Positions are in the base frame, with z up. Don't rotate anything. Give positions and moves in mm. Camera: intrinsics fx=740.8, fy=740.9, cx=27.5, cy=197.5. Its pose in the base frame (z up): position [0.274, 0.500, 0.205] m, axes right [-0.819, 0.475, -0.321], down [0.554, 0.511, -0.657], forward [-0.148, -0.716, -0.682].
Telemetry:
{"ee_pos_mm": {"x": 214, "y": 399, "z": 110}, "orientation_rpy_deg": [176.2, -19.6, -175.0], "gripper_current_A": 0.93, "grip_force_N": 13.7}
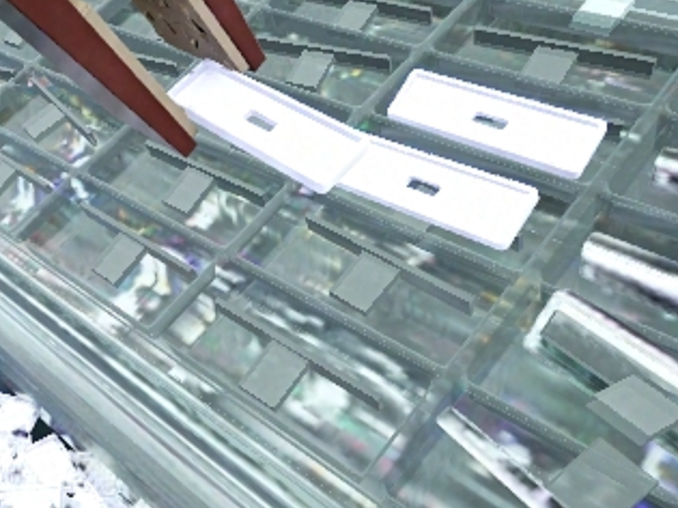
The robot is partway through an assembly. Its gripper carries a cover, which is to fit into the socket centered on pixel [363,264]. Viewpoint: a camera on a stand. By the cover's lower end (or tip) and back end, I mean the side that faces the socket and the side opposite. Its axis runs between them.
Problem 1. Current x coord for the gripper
214 mm
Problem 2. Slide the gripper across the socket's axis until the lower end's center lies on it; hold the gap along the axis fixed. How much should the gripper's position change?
{"x": -3, "y": 20, "z": 0}
